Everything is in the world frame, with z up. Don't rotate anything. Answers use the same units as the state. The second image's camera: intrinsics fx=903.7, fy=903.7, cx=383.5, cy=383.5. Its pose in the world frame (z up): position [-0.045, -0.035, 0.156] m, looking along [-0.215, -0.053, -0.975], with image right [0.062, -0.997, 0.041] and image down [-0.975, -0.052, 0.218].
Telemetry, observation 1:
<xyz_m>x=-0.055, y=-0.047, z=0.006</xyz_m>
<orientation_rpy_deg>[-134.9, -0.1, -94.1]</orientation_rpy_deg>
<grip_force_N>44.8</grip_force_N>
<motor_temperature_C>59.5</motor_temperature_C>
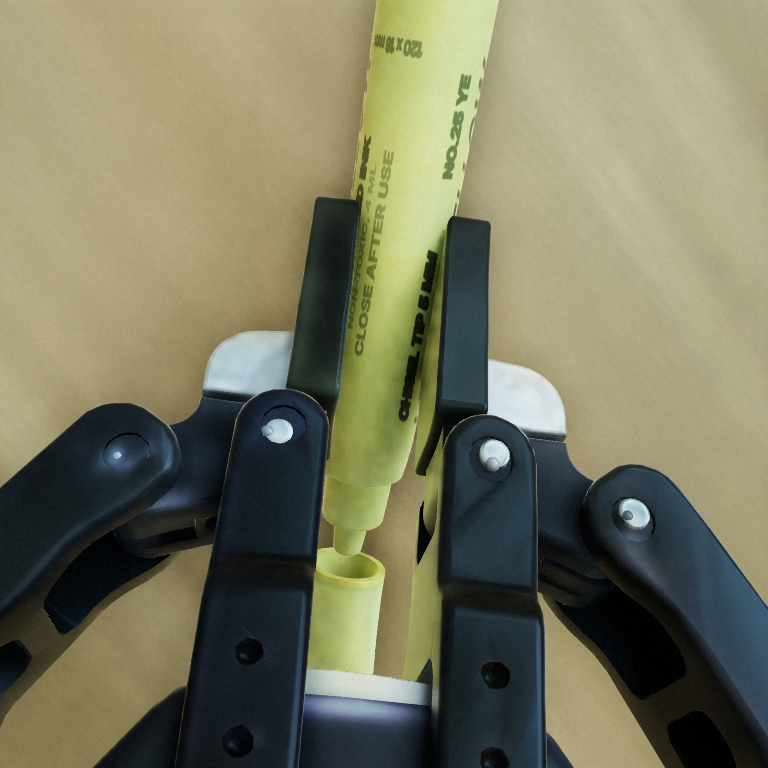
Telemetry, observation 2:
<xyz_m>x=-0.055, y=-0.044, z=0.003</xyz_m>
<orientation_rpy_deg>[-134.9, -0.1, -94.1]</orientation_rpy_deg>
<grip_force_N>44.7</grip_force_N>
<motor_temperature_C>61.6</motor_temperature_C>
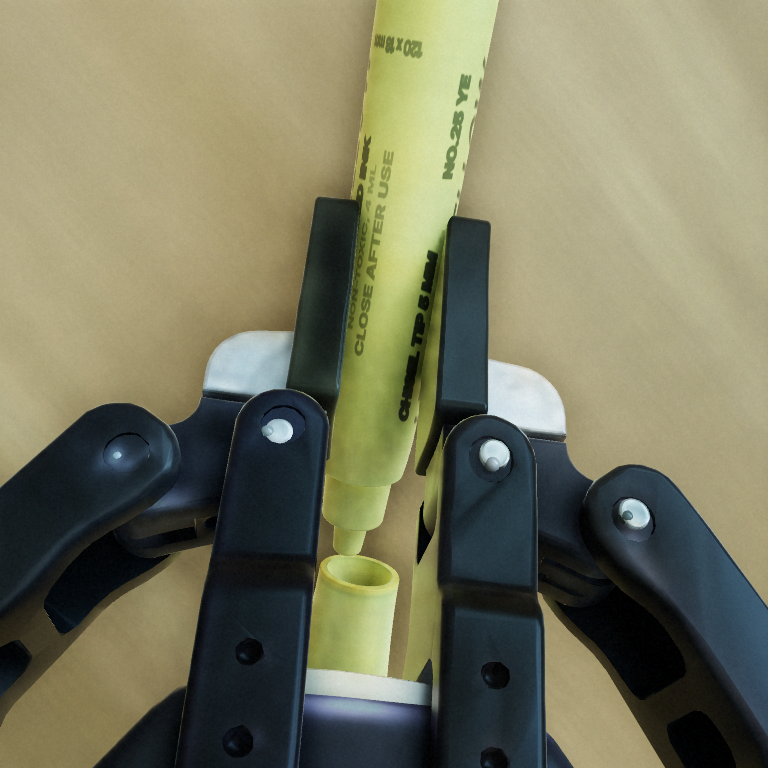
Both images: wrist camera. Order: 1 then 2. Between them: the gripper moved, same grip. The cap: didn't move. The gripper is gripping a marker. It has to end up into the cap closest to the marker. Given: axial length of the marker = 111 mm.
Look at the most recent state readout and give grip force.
44.7 N
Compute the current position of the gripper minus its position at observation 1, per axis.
x=0.000, y=0.003, z=-0.003
